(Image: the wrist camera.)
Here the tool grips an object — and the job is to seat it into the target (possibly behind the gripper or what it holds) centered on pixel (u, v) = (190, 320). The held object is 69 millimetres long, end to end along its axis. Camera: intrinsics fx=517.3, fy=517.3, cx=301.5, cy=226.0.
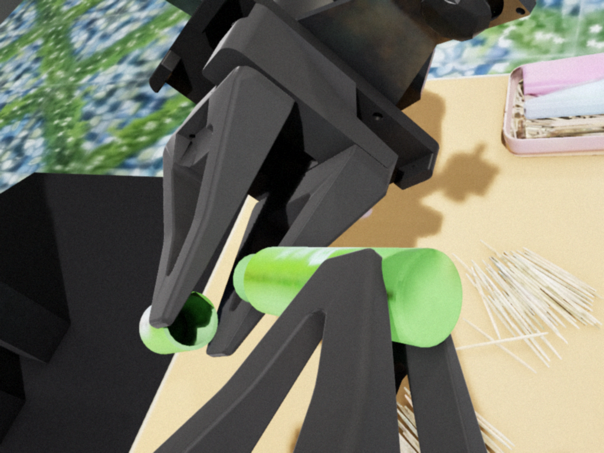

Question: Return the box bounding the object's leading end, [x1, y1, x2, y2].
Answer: [233, 253, 275, 302]

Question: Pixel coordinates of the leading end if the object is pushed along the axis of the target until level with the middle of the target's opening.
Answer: [218, 290]

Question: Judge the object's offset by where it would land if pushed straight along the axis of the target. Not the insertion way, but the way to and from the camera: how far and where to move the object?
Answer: 12.2 mm closer to the camera

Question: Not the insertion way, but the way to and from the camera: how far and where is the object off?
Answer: 12.2 mm too far from the camera

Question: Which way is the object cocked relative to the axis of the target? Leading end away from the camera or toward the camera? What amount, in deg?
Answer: 2.8° away

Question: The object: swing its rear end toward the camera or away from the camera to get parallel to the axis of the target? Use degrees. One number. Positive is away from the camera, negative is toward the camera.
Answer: 2.8

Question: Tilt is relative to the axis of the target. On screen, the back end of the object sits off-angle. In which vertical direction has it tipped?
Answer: Down

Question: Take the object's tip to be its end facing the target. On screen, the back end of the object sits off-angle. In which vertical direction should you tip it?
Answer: Up

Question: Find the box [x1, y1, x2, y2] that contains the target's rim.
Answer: [166, 295, 214, 346]

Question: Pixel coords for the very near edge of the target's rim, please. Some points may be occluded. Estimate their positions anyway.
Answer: [167, 327]

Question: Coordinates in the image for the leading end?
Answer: [255, 278]

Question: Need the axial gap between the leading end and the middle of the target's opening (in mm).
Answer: 25.6

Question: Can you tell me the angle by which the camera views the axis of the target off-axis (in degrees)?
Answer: 22.8

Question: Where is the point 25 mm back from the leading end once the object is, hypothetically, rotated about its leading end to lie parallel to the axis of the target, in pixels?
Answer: [301, 262]

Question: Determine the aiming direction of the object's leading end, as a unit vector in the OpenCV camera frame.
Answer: [-0.57, 0.03, 0.82]
